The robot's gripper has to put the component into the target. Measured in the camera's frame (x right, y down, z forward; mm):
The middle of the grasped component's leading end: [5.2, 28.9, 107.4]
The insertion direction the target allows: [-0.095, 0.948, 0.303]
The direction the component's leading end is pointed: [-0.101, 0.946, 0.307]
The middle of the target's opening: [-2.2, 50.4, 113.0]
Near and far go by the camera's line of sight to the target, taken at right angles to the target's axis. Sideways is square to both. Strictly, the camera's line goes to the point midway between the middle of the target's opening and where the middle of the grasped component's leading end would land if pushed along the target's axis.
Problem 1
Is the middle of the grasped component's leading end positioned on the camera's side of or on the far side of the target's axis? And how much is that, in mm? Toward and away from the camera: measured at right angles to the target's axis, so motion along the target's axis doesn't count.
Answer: 1.7 mm to the far side
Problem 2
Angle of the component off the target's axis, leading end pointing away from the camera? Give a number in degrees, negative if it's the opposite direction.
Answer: 0
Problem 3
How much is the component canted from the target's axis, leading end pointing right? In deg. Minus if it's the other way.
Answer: 0
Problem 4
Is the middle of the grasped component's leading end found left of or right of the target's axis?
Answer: Right
